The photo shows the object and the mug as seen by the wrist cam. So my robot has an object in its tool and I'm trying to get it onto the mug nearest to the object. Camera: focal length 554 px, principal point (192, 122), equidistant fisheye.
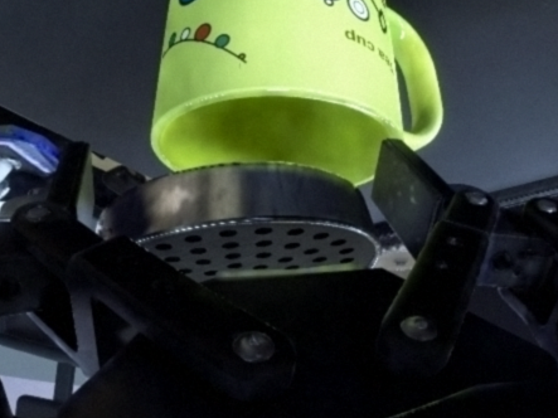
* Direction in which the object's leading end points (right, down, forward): [-0.06, -0.83, 0.56]
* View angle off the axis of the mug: 66 degrees
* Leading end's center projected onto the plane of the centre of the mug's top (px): (235, 153)
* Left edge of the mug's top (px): (151, 151)
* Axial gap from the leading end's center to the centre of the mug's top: 26 mm
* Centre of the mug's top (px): (277, 155)
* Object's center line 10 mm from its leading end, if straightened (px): (230, 256)
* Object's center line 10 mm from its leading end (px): (235, 255)

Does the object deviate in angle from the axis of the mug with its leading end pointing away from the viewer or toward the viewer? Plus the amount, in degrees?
6 degrees away

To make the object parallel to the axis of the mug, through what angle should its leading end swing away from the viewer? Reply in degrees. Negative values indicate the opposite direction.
-6
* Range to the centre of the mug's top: 18.8 cm
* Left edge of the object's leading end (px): (99, 236)

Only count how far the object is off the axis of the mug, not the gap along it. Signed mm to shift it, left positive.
-14 mm

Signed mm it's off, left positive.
14 mm
